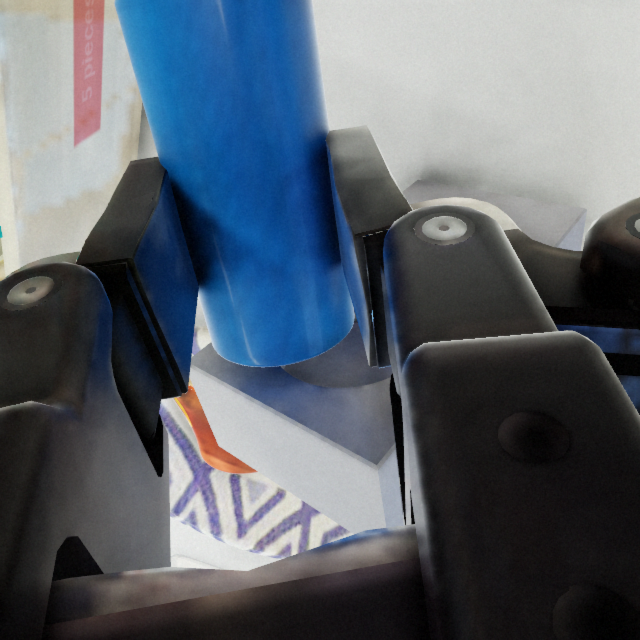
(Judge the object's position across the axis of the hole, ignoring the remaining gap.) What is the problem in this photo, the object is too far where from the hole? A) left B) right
A
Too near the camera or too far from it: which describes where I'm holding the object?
Too near the camera.
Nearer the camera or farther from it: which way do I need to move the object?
Farther from it.
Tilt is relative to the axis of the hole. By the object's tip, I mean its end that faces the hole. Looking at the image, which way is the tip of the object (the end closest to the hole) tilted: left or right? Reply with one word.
left
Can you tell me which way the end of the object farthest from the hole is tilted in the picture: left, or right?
Right
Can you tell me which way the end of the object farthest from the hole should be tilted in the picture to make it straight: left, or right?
Left
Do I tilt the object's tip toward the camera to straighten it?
No.
